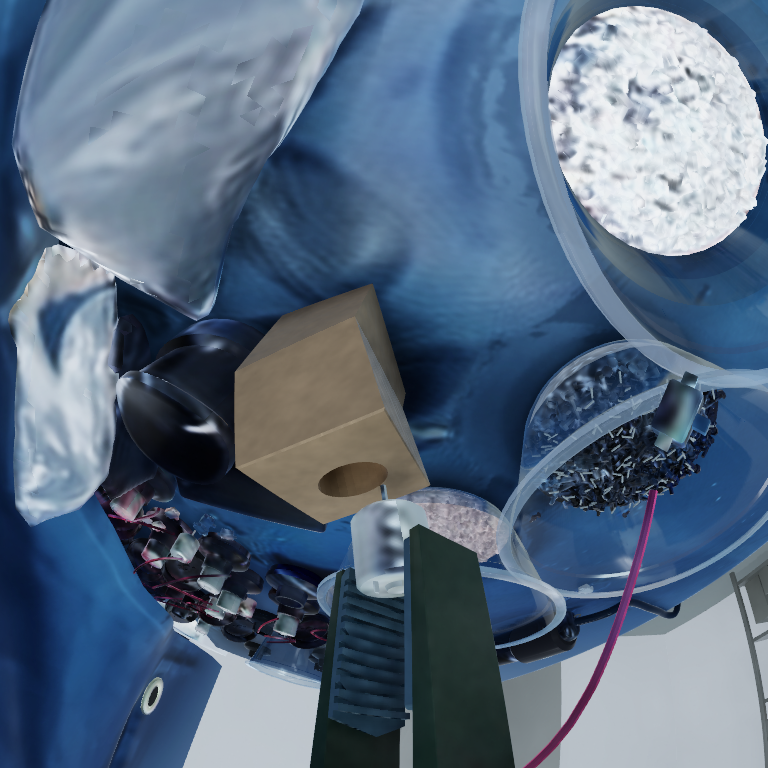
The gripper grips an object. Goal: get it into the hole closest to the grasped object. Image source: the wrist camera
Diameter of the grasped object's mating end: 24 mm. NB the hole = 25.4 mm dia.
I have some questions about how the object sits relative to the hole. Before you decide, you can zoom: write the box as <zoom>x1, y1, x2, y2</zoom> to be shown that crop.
<zoom>230, 420, 470, 660</zoom>
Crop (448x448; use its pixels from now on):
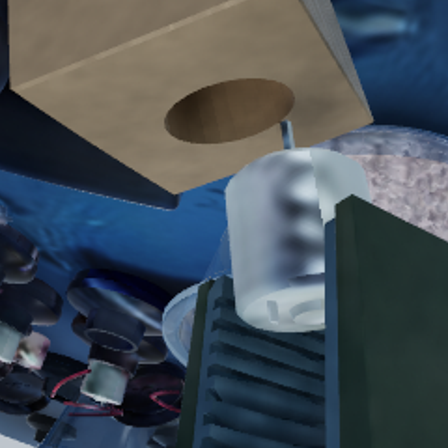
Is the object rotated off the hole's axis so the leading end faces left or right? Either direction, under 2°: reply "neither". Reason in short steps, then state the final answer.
Leading end at (285, 123)
30 mm back along its center line: (309, 274)
If it were straight, that would be at (331, 278)
The difference has a component of 20.6 px left
At about 6.28 px/mm, that's 20.6 / 6.28 = 3.3 mm
Its tail end leans asin(3.3 / 30) = 6° that way, so its leading end points right
So: Right
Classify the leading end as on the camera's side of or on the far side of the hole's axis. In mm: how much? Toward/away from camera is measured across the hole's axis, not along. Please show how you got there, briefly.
Leading end at (285, 123), hole at (230, 113)
Gap along the axis ≈ 6.7 mm
Pushed straight in, it lands at (276, 91)
Its miss has a component of 9.8 px towards the camera
Scale that way ≈ 2.43 px/mm
Offset = 9.8 / 2.43 = 4.0 mm
So: 4.0 mm to the camera's side
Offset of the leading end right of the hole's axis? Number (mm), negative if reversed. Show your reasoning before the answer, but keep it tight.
Leading end at (285, 123), hole at (230, 113)
Gap along the axis ≈ 6.7 mm
Pushed straight in, it lands at (276, 91)
Its miss has a component of 50.5 px right
Scale that way ≈ 5.34 px/mm
Offset = 50.5 / 5.34 = 9.5 mm
So: 9.5
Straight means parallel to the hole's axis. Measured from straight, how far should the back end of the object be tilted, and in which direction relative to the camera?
10°, away from the camera
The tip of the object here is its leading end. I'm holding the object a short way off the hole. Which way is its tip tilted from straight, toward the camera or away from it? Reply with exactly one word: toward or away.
away
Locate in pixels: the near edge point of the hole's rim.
(219, 82)
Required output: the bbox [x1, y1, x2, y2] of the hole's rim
[164, 78, 295, 144]
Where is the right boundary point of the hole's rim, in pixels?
(294, 97)
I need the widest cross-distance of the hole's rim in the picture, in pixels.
133
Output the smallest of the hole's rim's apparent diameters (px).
60
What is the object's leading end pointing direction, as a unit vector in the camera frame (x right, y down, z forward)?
[-0.13, -0.63, 0.77]
